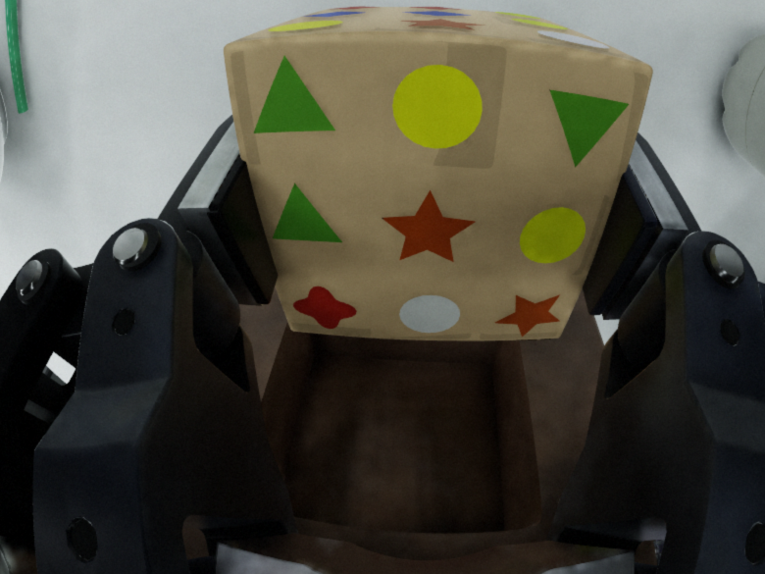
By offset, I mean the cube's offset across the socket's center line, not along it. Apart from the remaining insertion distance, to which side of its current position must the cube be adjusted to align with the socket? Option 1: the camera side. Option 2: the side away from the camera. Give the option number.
1

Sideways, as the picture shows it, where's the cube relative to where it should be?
Too far right

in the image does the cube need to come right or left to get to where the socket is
left
